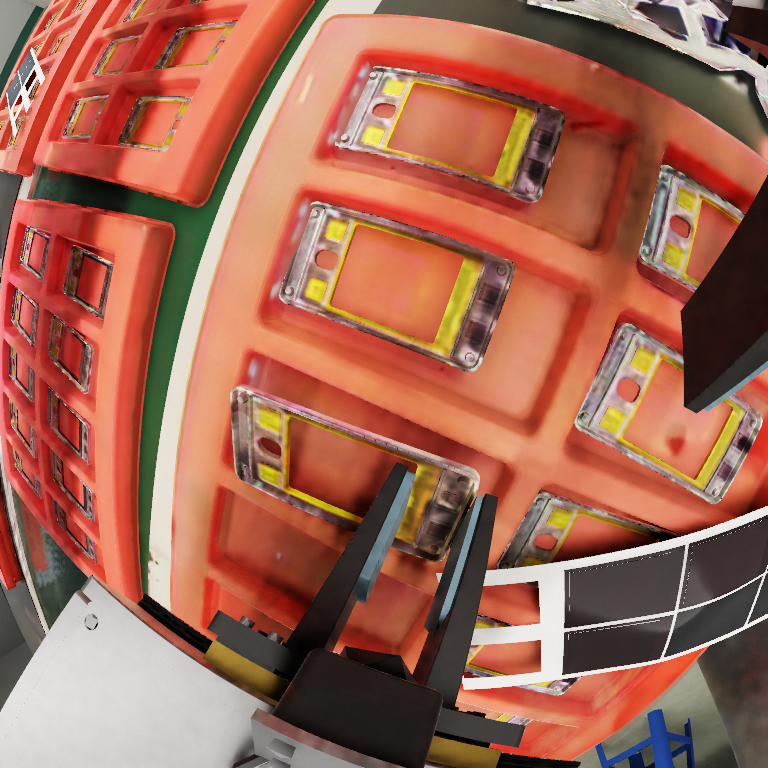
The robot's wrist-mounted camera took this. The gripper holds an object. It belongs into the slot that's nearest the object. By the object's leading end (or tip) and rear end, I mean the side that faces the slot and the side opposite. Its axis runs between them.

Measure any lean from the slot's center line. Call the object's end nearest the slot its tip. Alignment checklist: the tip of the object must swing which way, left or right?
left

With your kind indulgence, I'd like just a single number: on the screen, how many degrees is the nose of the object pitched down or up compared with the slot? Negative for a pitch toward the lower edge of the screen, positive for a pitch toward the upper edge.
+15°

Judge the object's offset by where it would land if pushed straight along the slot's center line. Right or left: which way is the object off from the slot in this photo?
It's off to the right.

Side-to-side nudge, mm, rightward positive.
-3 mm

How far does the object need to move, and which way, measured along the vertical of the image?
7 mm toward the bottom

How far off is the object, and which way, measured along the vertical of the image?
7 mm toward the top

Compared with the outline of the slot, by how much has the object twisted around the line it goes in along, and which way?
Anticlockwise, 5°.

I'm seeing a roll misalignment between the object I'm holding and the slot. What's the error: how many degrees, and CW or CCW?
5° CCW
